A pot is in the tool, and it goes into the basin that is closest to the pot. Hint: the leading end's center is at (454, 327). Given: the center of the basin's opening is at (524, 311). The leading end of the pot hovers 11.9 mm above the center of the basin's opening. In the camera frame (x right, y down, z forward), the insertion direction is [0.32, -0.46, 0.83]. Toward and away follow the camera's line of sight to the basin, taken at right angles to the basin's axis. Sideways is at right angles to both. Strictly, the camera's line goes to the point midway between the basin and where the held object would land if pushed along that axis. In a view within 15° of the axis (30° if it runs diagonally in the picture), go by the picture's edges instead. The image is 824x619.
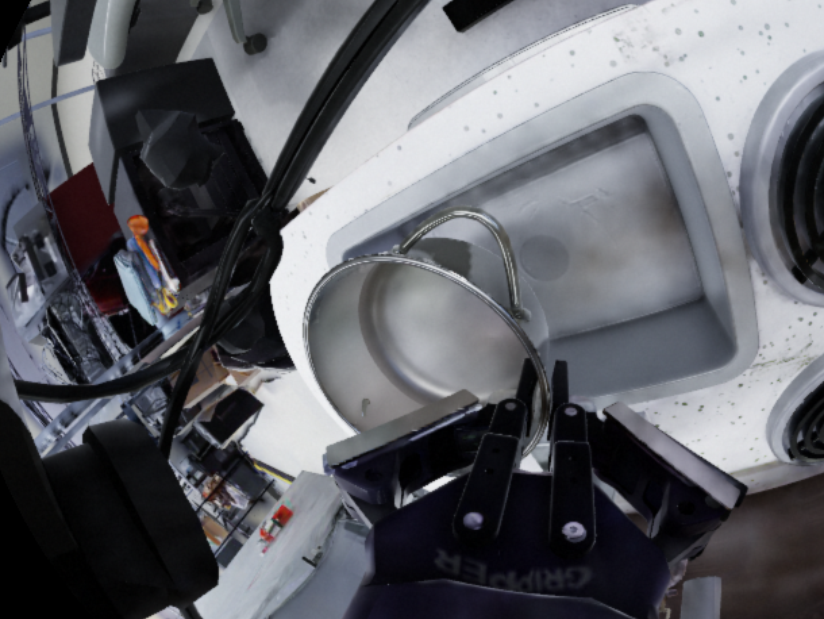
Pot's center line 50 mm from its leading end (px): (420, 374)
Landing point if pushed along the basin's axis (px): (461, 316)
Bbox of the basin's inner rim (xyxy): [333, 92, 740, 417]
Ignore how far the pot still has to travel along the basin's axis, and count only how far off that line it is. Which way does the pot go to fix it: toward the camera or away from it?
Toward the camera, 28.0 mm.
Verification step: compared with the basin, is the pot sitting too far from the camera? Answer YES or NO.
YES
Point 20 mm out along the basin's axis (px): (515, 331)
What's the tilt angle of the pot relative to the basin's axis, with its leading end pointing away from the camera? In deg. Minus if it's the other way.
+9.5
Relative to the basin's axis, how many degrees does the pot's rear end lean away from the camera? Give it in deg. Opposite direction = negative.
-9.5
